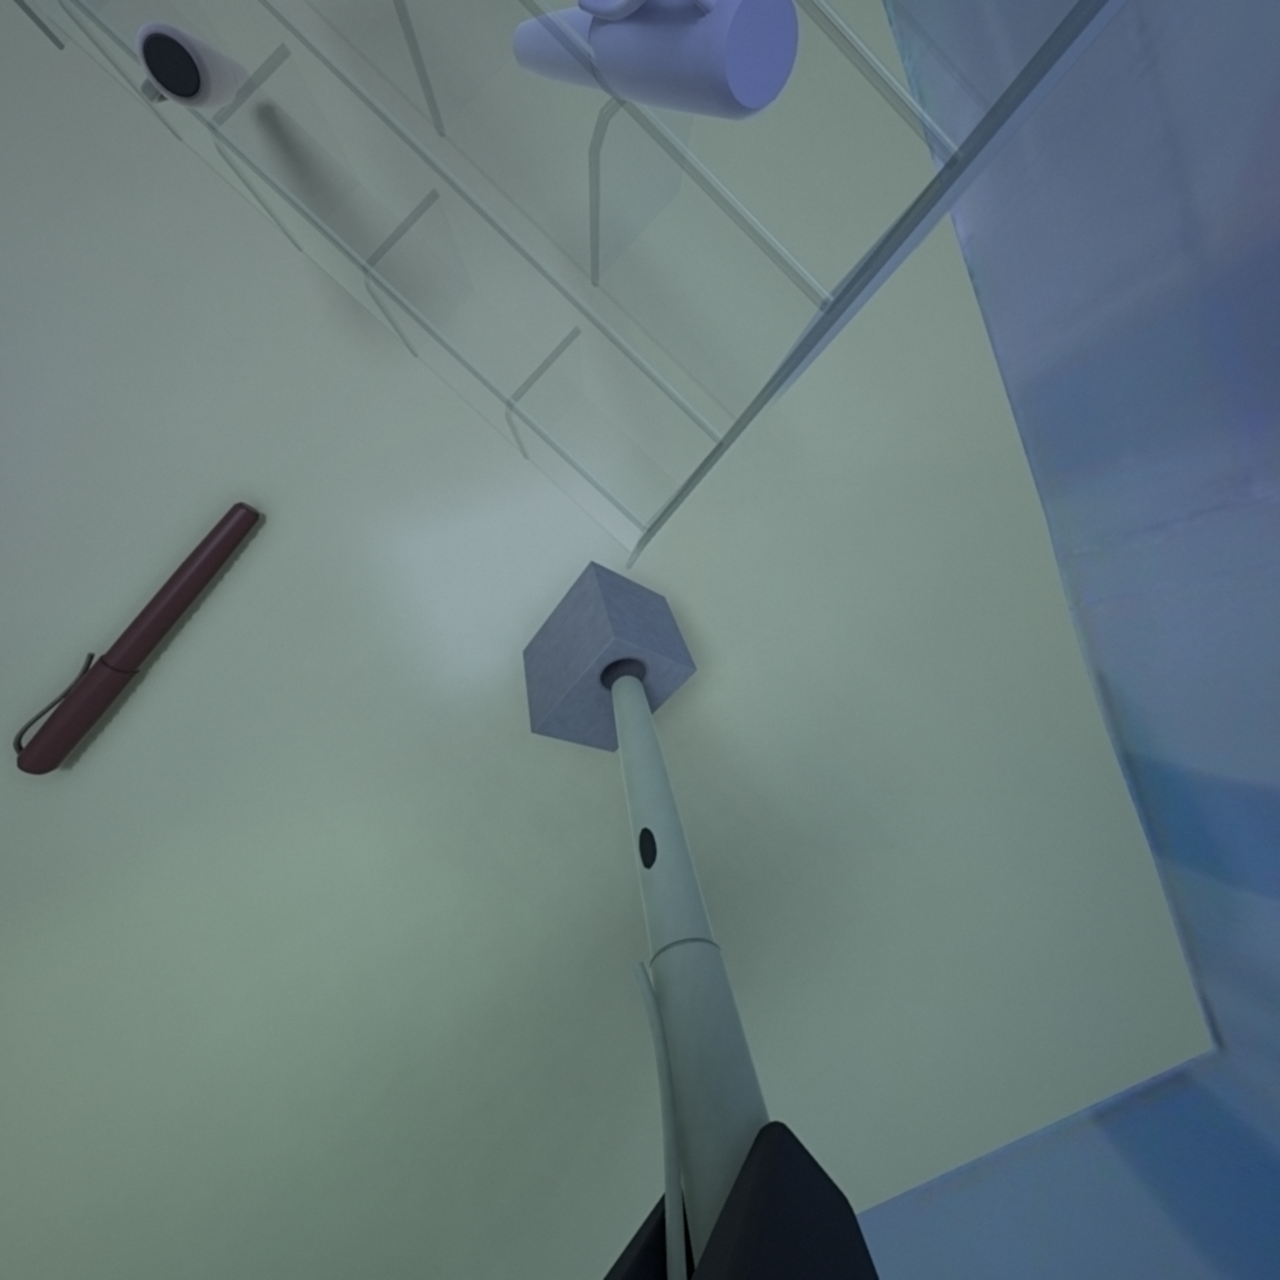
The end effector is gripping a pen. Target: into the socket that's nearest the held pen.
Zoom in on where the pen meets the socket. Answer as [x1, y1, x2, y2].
[550, 650, 720, 820]
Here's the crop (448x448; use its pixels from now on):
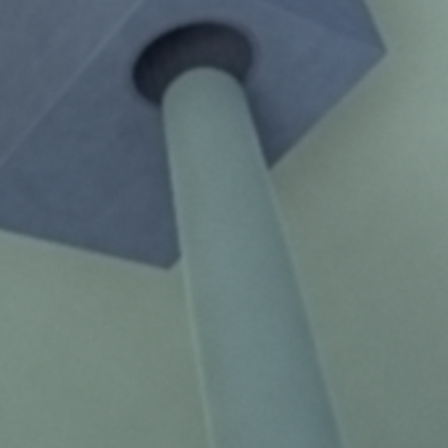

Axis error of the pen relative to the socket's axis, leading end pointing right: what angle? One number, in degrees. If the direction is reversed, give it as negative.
3

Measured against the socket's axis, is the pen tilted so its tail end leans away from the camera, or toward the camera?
toward

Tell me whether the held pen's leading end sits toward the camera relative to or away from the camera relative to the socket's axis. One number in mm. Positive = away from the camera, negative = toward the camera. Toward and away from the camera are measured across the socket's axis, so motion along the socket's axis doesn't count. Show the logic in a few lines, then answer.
Leading end at [201, 92], socket at [193, 66]
Gap along the axis ≈ 2.7 mm
Pushed straight in, it lands at [196, 76]
Its miss has a component of 11.1 px away from the camera
Scale that way ≈ 5.3 px/mm
Offset = 11.1 / 5.3 = 2.1 mm
Answer: 2.1

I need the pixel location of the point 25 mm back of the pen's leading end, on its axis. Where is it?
[230, 230]

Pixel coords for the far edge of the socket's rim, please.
[204, 104]

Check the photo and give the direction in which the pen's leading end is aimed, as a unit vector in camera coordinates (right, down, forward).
[-0.15, -0.51, 0.85]

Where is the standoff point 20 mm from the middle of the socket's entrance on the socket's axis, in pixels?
[230, 194]

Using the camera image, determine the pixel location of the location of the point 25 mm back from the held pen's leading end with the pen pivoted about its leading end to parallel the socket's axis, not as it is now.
[250, 260]
